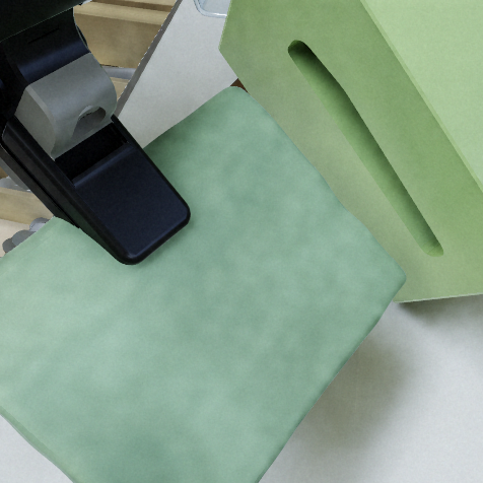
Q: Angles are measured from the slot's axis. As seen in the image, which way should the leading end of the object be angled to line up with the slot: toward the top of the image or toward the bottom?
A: bottom
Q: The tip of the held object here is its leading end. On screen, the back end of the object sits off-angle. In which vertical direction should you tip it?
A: Up
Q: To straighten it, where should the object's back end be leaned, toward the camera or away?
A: It should be leaned away from the camera.
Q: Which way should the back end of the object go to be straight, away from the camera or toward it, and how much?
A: Away from the camera, 20 degrees.
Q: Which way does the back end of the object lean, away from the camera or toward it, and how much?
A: Toward the camera, 20 degrees.
